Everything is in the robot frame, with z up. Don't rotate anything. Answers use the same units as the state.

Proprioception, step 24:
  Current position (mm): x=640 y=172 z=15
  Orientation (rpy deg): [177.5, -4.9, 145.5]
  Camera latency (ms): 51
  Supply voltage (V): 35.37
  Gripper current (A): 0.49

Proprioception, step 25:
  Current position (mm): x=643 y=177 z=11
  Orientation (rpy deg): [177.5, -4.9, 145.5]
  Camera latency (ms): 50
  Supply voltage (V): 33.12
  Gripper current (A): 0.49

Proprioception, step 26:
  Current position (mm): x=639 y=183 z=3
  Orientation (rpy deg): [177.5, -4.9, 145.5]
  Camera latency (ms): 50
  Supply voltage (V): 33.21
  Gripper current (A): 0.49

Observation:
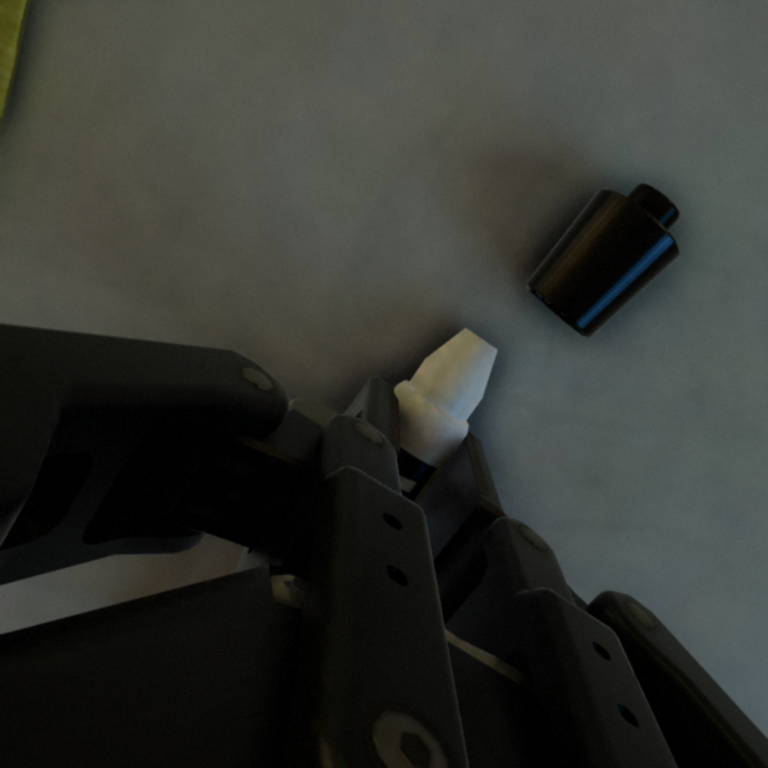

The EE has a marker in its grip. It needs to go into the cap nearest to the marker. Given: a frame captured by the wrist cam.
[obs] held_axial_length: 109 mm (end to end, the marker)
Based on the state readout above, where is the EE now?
x=639 y=183 z=3

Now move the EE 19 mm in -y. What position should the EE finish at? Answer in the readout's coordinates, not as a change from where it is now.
x=639 y=164 z=3

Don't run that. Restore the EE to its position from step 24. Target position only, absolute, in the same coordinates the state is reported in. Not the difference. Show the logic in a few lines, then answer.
Now at x=639 y=183 z=3
Move by x=1 y=-11 z=12
x: 639 + 1 = 640
y: 183 - 11 = 172
z: 3 + 12 = 15
Answer: x=640 y=172 z=15
